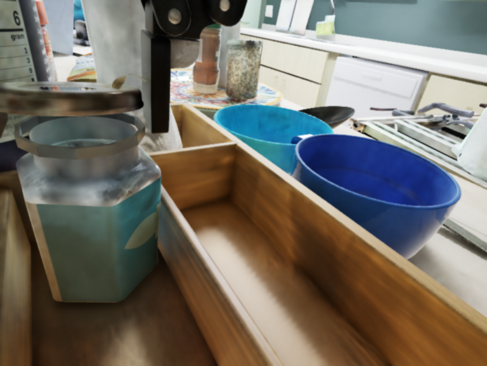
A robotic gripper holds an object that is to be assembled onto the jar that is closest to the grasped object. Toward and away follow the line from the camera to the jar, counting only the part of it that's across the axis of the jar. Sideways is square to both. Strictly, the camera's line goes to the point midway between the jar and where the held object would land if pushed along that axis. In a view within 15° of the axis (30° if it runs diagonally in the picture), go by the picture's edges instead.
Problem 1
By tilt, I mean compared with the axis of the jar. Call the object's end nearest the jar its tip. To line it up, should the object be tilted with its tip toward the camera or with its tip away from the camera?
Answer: Tilt it 9° with its tip away from the camera.
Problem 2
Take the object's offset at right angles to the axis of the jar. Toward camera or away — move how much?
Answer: 4.9 mm toward the camera.
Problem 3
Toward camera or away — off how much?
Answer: 4.9 mm away from the camera.
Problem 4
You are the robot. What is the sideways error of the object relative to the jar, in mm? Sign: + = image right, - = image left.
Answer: -2.0 mm
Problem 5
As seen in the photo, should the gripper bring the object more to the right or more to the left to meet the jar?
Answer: It should bring it more to the right.
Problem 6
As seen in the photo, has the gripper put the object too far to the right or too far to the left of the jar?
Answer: It has put it too far to the left.
